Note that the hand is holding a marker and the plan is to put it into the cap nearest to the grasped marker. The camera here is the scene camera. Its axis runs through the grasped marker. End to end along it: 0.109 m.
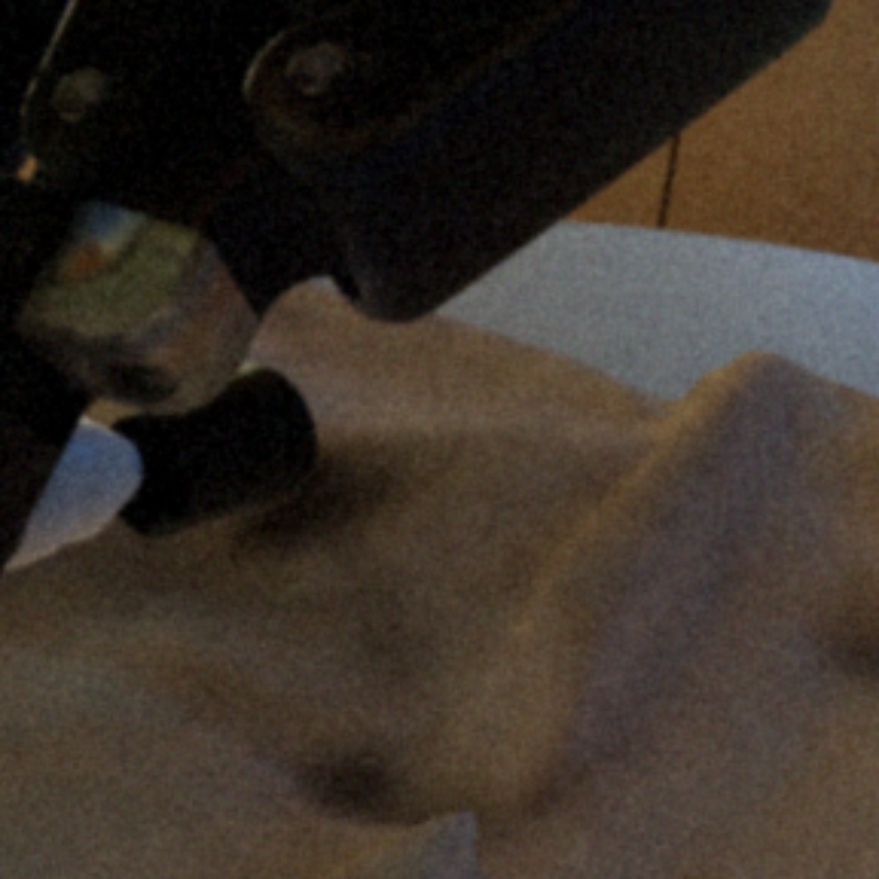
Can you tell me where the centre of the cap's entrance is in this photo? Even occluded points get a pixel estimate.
(143, 477)

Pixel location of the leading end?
(113, 468)

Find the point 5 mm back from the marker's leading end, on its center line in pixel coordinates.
(90, 472)

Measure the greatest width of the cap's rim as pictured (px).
119 px

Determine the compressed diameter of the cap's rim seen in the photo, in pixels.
79 px

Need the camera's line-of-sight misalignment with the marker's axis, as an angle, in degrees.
32°

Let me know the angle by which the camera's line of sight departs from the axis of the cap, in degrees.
48°

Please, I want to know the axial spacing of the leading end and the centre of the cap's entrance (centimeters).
0.55 cm

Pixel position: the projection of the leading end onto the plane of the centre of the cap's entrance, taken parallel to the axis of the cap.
(146, 457)

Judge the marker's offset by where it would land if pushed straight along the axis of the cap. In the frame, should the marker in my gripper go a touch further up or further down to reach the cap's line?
down

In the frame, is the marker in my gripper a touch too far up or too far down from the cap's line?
up

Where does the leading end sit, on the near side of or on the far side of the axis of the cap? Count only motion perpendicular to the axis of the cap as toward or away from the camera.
near side

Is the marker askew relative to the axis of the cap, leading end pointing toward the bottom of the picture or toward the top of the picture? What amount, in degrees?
down, 5°

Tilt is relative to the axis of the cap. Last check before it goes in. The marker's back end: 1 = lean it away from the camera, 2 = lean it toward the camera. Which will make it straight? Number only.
1

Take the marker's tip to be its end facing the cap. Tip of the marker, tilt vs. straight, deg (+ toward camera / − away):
-18°

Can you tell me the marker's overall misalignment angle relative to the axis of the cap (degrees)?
18°
